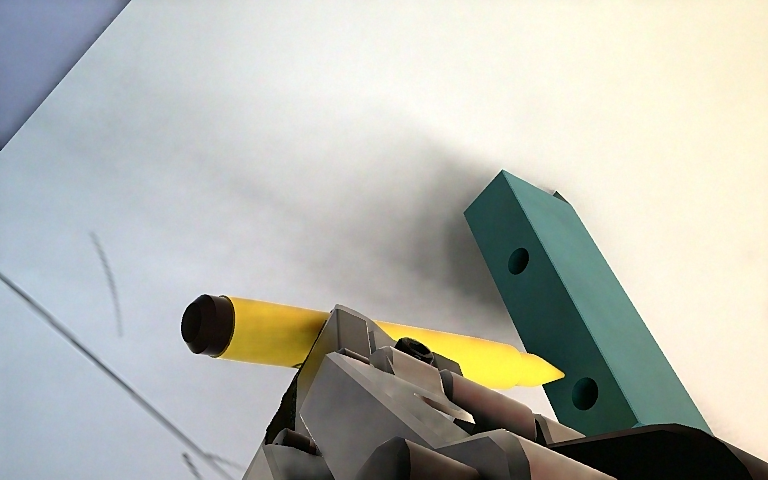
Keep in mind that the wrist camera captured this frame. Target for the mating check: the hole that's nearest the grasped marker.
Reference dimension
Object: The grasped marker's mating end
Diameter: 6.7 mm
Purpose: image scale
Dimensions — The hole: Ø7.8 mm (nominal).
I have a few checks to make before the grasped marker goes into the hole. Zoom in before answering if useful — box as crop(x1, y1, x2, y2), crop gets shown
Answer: crop(470, 290, 640, 460)
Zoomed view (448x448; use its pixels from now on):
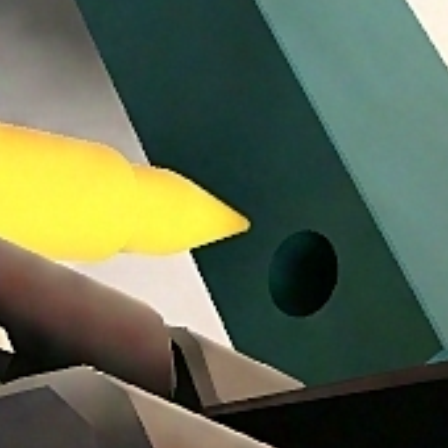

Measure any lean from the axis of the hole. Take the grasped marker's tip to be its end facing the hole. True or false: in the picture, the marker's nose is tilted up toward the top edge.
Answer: True

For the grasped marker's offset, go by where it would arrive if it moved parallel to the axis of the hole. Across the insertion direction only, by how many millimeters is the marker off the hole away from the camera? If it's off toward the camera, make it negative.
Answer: +6 mm

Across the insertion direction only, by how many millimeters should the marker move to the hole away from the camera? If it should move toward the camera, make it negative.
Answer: -6 mm

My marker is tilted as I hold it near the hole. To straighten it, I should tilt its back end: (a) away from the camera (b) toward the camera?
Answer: a

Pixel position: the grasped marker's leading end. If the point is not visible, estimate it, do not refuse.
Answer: (247, 224)

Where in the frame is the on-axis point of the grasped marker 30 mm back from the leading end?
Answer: (28, 194)

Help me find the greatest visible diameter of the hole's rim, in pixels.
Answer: 88 px

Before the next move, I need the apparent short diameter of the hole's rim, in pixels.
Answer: 68 px

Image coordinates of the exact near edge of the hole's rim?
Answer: (335, 285)

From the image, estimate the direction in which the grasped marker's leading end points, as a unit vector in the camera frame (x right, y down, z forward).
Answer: [0.74, 0.19, 0.65]

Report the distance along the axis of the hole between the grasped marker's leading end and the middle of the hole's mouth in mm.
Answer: 2 mm

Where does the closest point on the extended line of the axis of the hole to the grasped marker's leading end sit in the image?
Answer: (284, 267)
